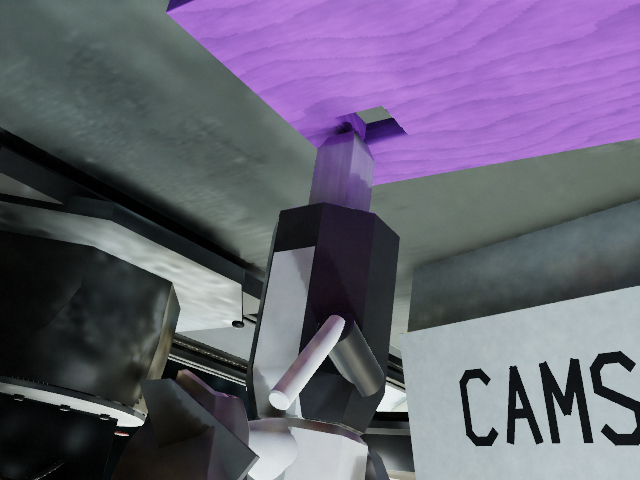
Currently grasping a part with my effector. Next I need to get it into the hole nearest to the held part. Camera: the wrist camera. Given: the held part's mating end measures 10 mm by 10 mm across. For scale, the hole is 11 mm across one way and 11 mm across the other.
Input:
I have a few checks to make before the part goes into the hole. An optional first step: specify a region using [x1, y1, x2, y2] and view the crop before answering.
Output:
[270, 60, 540, 330]
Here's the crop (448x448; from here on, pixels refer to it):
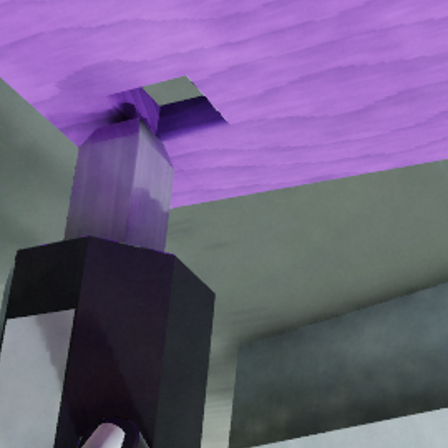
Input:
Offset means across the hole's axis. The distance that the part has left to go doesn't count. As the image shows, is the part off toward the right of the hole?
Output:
No
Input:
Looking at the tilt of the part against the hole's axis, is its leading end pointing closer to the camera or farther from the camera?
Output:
farther
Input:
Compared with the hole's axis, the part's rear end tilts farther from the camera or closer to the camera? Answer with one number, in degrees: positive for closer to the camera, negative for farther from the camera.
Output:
2
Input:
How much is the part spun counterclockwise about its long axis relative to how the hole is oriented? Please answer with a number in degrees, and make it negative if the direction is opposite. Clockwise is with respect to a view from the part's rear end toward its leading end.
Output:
-1
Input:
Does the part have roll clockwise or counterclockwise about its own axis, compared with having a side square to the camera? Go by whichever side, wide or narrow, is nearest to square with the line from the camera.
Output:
counterclockwise
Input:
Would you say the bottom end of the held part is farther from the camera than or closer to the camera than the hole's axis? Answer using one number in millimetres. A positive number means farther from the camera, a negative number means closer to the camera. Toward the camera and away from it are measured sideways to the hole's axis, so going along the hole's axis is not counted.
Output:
3.7
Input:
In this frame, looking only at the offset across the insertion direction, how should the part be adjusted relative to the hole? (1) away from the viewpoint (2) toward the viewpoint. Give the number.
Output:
2
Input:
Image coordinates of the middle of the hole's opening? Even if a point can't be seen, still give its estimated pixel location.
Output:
(169, 111)
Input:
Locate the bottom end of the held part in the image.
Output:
(130, 135)
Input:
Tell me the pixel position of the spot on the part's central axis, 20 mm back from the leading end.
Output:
(112, 260)
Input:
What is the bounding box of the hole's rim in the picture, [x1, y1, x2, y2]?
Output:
[111, 78, 226, 140]
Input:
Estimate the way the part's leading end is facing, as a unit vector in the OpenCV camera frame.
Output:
[0.14, -0.89, 0.43]
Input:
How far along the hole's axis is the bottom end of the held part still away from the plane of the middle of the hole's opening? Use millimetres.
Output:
2.5 mm
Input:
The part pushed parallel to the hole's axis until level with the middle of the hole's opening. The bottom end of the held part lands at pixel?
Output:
(132, 120)
